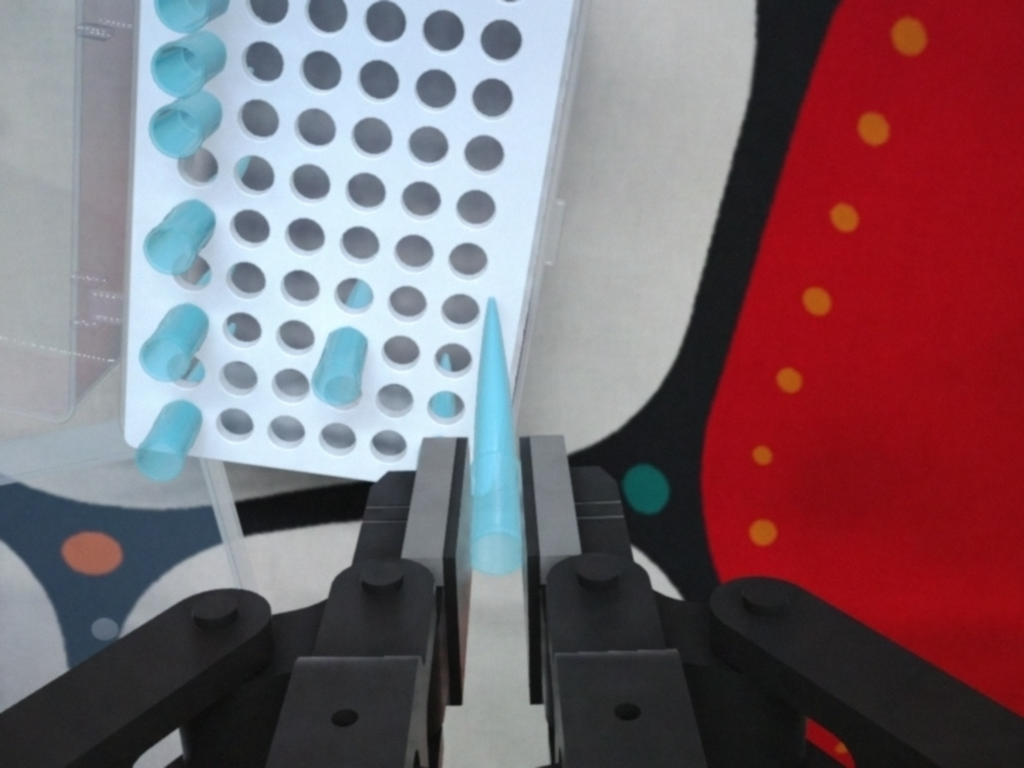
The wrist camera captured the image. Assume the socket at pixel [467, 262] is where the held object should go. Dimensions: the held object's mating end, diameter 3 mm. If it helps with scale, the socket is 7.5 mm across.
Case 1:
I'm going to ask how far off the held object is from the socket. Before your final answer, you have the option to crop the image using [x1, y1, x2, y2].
[340, 160, 540, 360]
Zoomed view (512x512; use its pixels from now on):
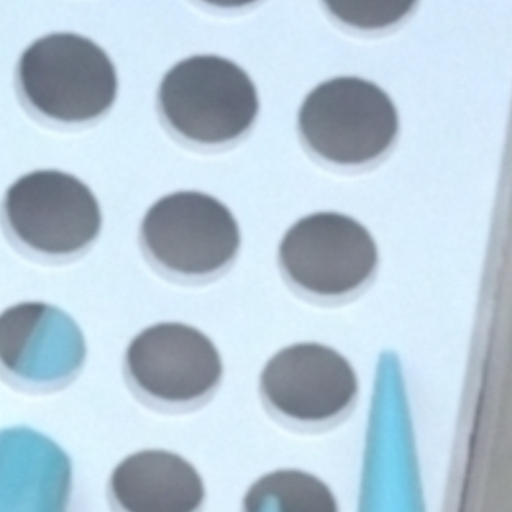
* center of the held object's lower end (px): (388, 357)
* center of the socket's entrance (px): (327, 261)
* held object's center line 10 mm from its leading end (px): (389, 429)
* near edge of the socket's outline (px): (330, 213)
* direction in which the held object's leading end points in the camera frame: [-0.02, -0.58, 0.81]
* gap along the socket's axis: 0.0025 m
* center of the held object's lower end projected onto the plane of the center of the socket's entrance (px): (388, 346)
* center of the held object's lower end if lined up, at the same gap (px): (326, 272)
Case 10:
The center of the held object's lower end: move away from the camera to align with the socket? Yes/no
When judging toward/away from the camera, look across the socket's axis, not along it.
no
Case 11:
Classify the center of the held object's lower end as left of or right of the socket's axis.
right
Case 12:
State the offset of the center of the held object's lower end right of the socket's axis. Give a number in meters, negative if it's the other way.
0.0051
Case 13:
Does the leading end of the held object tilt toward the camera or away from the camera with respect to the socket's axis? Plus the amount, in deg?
toward, 13 degrees
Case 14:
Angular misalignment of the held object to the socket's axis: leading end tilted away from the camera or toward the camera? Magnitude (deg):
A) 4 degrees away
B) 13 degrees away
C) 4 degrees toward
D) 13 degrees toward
D
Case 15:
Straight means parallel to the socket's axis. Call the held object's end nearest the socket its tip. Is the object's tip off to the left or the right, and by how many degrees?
The left, 2°
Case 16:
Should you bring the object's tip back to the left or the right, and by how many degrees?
The right, 2°
